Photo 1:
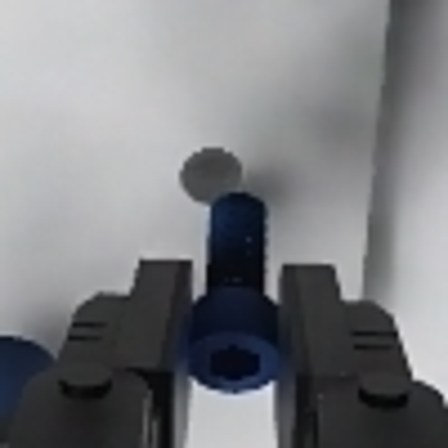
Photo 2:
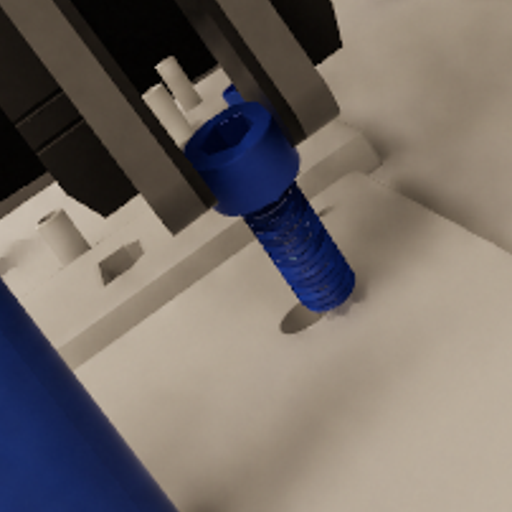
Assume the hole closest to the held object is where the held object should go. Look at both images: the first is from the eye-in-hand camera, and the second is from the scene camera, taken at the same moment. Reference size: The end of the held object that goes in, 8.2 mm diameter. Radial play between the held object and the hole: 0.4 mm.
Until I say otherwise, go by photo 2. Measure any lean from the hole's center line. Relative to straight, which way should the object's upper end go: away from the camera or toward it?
Its upper end should go away from the camera.
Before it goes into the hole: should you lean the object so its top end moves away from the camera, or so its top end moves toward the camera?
away
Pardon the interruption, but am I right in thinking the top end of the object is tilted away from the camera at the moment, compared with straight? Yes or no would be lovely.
No
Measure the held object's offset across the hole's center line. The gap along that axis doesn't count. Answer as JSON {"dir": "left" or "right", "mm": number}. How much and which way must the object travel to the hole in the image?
{"dir": "left", "mm": 4}
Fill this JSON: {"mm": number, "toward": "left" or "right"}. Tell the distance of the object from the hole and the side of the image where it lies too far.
{"mm": 4, "toward": "right"}
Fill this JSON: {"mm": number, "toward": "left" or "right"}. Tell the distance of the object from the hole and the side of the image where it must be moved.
{"mm": 4, "toward": "left"}
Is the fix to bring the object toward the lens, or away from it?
Away from the lens, 4 mm.
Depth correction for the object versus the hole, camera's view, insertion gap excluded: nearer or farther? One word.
farther
